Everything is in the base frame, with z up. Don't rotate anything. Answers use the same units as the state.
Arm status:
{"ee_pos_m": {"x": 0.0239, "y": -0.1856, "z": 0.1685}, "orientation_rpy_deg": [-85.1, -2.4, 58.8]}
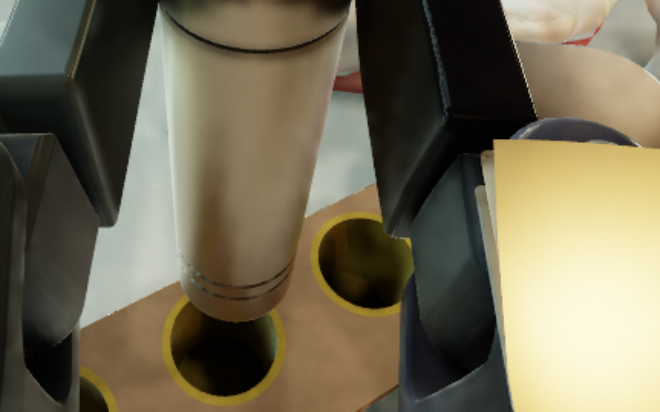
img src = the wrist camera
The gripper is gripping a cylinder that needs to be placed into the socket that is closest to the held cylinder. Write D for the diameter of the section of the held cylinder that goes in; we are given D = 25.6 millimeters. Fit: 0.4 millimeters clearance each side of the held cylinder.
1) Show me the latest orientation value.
[-85.1, -2.4, 58.8]
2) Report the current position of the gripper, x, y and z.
{"x": 0.0239, "y": -0.1856, "z": 0.1685}
